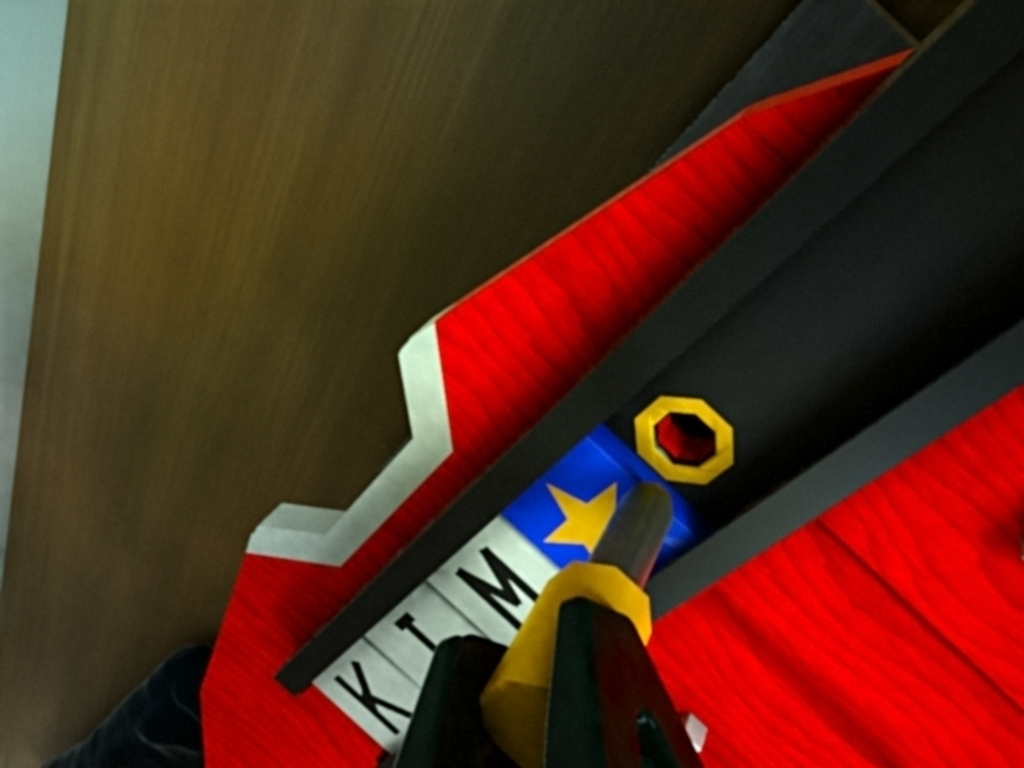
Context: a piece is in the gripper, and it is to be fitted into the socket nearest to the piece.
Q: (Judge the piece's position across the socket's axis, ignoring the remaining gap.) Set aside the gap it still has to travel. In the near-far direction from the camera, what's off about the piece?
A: It's too far from the camera.
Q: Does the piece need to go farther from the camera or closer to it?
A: Closer to the camera, by 6.5 mm.
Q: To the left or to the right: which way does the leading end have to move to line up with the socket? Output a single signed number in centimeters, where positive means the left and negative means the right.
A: -0.04
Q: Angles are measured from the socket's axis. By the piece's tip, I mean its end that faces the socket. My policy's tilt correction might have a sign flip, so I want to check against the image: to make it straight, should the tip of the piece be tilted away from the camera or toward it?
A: The tip should be tilted toward the camera.
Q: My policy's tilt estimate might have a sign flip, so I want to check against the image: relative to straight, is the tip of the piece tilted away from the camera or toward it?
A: The tip is tilted away from the camera.
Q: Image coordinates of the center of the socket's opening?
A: (683, 441)
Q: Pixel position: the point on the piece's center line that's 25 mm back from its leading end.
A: (609, 584)
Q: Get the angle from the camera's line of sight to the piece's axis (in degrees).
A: 37.2
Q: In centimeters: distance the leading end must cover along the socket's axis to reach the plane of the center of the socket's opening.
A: 1.10 cm
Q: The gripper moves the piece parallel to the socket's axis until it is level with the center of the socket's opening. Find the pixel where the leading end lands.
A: (668, 465)
